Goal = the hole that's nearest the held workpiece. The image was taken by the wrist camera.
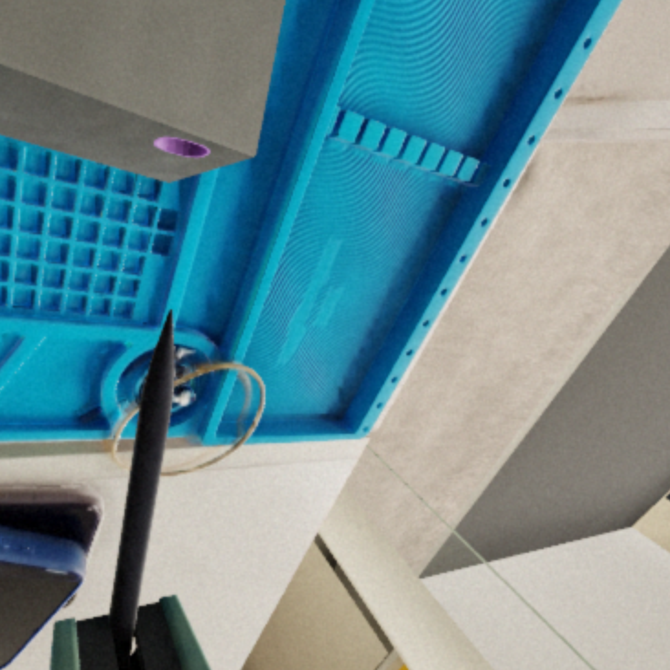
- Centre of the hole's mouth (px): (181, 147)
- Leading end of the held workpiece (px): (171, 309)
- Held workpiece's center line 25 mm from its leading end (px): (152, 429)
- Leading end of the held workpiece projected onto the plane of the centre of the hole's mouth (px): (197, 153)
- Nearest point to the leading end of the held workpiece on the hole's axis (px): (155, 308)
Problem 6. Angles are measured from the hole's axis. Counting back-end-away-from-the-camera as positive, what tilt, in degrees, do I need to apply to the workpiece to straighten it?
-4 degrees
